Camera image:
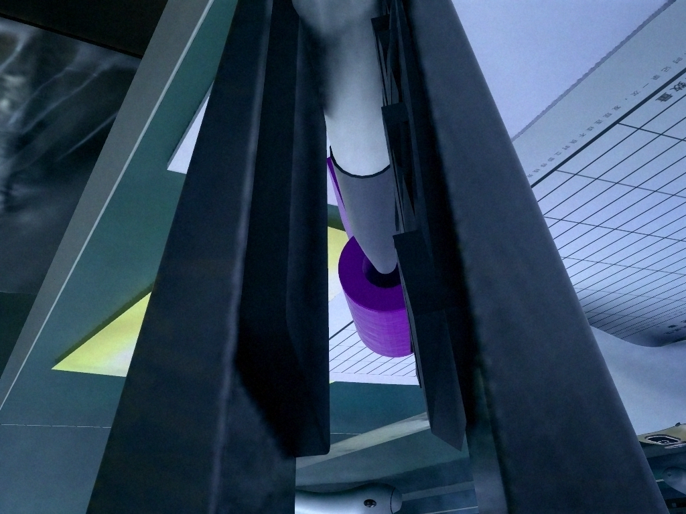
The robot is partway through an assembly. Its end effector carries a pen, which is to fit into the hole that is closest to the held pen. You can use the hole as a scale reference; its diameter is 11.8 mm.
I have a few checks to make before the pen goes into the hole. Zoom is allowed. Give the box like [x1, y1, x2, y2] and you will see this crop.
[250, 160, 470, 380]
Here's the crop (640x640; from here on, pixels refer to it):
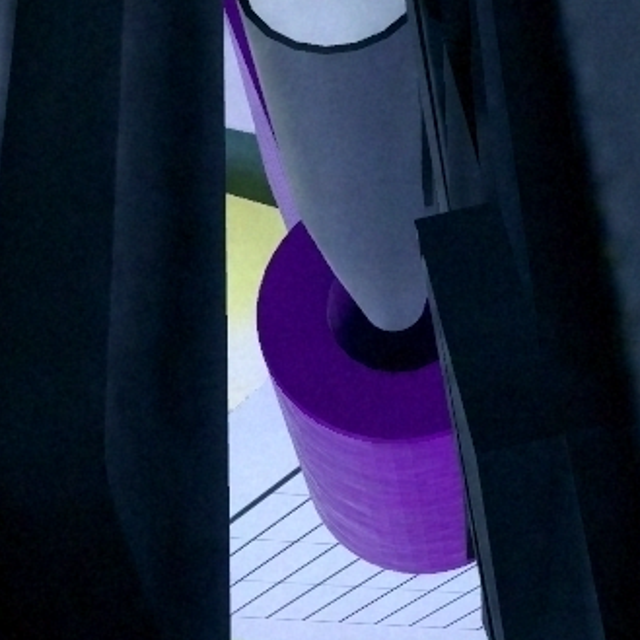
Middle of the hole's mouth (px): [396, 306]
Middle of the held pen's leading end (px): [394, 304]
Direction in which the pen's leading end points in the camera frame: [0.13, 0.37, 0.92]
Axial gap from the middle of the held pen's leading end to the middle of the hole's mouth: 14.0 mm
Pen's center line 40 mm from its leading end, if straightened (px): [350, 30]
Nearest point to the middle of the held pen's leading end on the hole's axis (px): [385, 235]
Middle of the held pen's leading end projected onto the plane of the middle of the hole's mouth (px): [404, 370]
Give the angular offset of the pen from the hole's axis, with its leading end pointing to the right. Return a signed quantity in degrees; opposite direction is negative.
0
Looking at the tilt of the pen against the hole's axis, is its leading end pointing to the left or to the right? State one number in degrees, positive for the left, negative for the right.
0
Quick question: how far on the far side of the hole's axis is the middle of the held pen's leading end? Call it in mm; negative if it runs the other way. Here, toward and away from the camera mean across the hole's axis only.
-5.8
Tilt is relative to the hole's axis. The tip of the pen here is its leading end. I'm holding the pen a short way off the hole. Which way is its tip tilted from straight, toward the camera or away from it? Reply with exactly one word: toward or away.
away
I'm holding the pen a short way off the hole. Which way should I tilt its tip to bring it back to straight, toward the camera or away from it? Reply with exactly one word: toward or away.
toward
